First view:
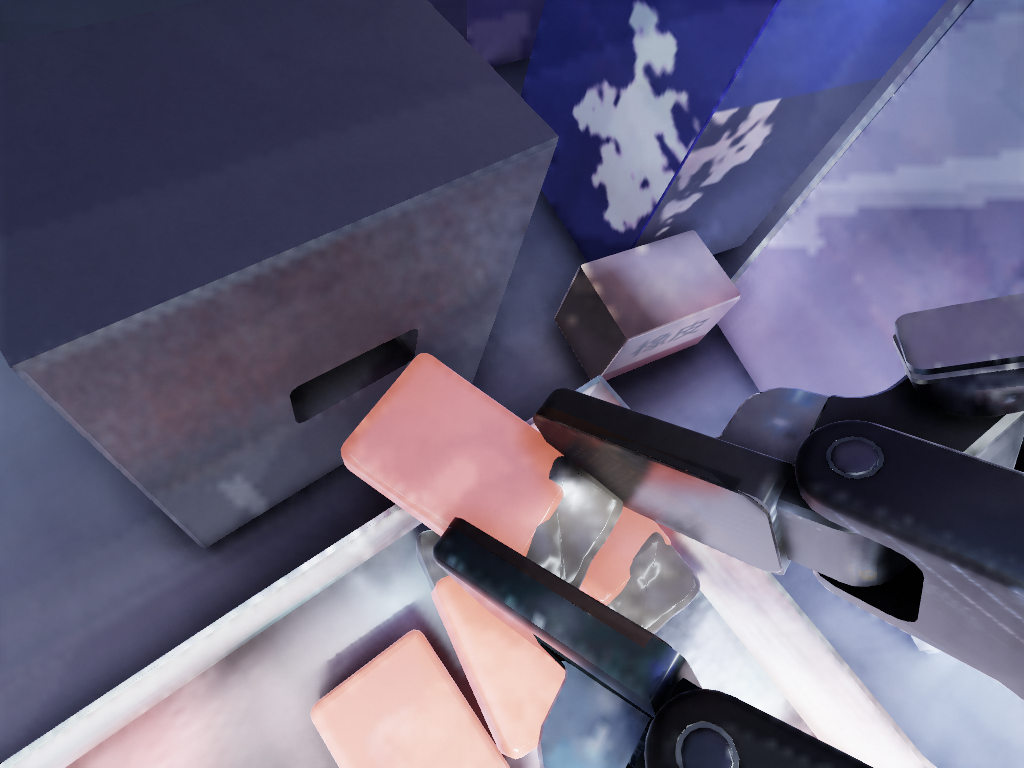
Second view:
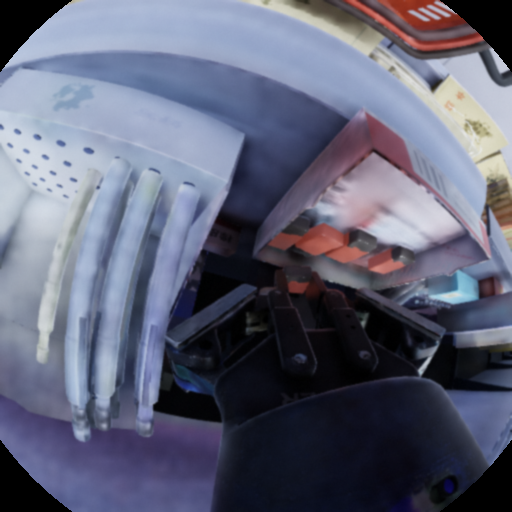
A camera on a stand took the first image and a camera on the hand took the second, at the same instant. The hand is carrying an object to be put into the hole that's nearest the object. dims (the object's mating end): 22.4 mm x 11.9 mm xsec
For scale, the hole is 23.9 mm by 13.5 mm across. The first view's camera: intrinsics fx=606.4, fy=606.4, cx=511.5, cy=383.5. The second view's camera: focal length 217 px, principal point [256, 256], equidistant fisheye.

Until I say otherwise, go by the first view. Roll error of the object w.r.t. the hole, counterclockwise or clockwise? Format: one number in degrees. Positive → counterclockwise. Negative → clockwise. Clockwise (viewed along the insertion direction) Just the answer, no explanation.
+7.9
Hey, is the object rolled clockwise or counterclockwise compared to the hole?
counterclockwise
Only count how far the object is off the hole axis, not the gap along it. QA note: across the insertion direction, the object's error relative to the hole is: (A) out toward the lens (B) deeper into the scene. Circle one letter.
B
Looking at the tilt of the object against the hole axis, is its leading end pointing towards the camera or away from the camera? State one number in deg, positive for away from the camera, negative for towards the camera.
-9.3
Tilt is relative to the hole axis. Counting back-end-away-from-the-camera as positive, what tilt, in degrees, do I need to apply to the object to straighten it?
-9.3 degrees
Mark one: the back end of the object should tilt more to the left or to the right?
left
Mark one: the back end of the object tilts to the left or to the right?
right
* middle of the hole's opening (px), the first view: [358, 374]
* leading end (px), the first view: [381, 404]
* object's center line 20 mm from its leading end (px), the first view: [478, 474]
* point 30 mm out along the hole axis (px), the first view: [464, 517]
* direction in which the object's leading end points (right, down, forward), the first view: [-0.81, -0.58, 0.02]
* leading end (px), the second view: [291, 287]
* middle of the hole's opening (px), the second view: [288, 289]
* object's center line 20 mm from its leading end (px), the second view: [294, 280]
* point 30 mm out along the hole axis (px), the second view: [303, 284]
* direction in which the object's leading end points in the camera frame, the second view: [0.04, 0.40, 0.91]
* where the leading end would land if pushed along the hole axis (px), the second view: [288, 288]
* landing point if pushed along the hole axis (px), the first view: [359, 375]
